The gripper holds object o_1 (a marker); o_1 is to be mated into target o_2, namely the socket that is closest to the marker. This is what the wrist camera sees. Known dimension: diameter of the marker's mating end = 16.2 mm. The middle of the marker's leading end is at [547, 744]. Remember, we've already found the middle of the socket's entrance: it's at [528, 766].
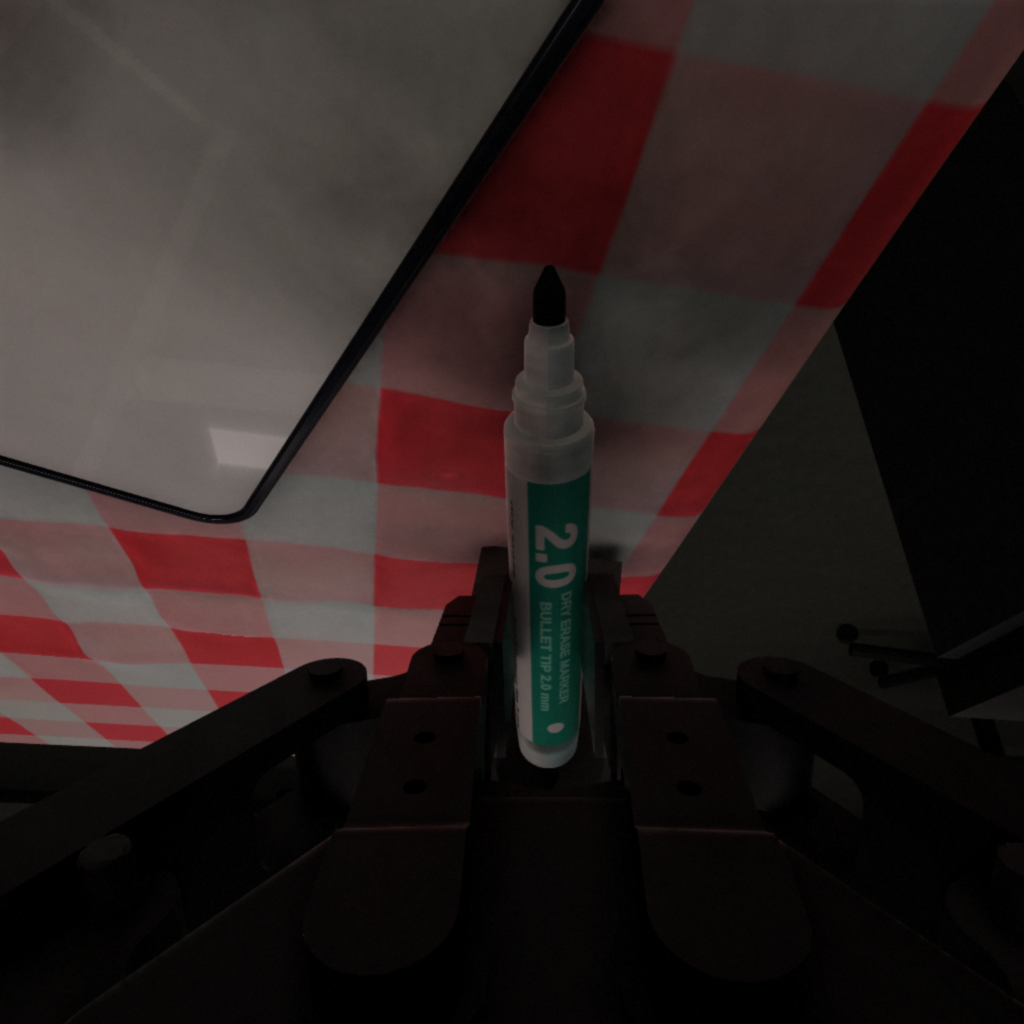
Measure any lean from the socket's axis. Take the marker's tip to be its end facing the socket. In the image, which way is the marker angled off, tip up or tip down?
Tip down
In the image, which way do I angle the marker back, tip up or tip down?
Tip up
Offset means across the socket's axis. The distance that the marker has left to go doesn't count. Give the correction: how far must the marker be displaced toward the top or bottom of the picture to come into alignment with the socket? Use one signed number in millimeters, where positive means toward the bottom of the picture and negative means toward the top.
+4 mm
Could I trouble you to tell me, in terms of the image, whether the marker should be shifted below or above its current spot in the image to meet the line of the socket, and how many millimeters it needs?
Below, 4 mm
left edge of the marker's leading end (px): [518, 744]
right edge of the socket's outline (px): [559, 766]
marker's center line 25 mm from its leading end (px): [548, 685]
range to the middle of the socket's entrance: 20.5 cm
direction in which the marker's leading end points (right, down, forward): [0.03, 0.78, 0.63]
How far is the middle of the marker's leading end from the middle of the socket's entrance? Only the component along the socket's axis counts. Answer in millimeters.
Can't tell exactly from nearly end-on: probably 0 to 22 mm. A look from the side would settle it.
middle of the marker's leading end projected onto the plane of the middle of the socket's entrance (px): [547, 750]
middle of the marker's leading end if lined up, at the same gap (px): [527, 760]
